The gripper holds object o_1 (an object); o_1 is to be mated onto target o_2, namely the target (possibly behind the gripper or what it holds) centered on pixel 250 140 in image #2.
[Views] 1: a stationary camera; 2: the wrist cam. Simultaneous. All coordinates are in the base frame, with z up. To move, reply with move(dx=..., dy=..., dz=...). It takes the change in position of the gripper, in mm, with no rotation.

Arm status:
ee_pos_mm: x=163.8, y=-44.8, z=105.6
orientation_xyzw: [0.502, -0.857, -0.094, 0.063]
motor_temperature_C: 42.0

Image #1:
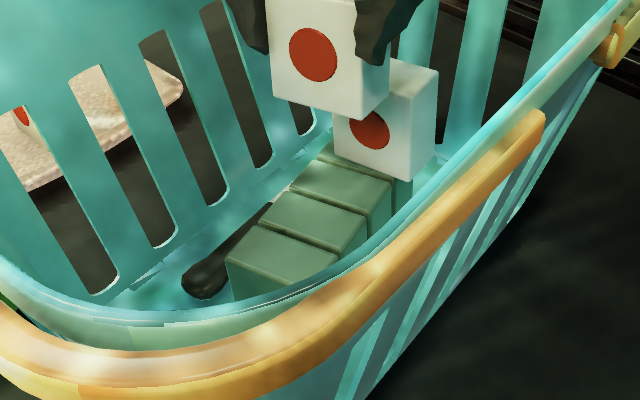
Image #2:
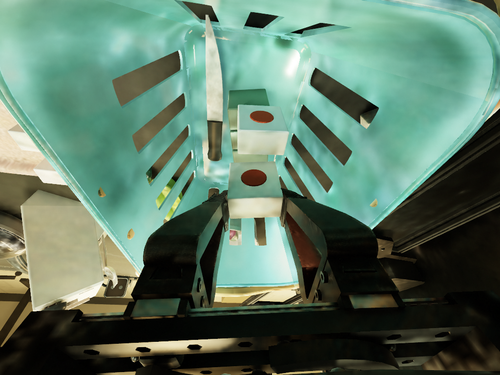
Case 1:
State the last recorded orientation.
[0.502, -0.857, -0.094, 0.063]

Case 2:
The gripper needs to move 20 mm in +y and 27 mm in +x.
move(dx=27.0, dy=20.0, dz=0.0)
